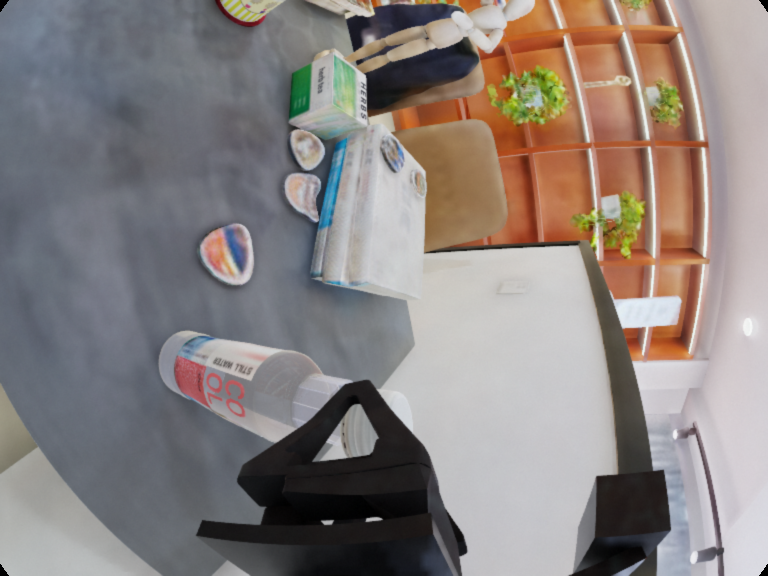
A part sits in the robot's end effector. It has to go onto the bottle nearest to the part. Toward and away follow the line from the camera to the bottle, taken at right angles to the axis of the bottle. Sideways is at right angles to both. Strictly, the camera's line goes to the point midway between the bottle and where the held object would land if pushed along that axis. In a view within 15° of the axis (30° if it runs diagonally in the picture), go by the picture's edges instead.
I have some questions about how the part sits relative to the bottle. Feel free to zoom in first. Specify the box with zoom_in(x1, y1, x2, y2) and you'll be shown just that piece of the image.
zoom_in(290, 340, 450, 500)
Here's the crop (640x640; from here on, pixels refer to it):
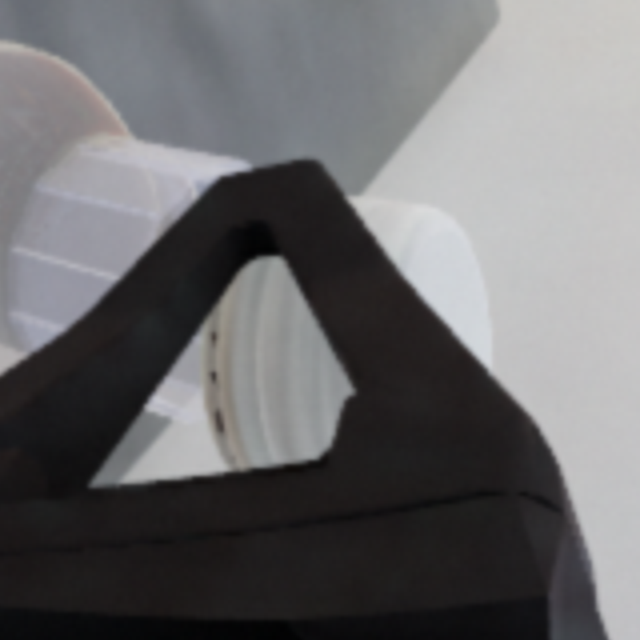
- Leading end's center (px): (272, 355)
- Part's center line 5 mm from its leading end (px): (306, 356)
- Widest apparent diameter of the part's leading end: 280 px
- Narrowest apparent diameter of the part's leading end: 134 px
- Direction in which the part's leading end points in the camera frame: [-0.92, 0.16, 0.36]
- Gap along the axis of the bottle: 6 mm
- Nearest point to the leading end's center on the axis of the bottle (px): (252, 301)
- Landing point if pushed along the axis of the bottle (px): (237, 345)
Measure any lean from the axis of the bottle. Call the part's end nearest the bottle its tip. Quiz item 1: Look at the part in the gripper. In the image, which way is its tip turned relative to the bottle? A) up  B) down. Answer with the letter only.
B
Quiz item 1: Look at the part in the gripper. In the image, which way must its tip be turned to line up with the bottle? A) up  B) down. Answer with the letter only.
A
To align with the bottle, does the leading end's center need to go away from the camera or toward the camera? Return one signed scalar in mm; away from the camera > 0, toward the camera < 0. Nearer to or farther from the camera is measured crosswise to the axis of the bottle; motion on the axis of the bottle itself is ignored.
-8
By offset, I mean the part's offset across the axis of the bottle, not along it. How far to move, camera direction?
8 mm toward the camera.
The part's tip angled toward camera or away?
toward
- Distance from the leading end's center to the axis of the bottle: 10 mm
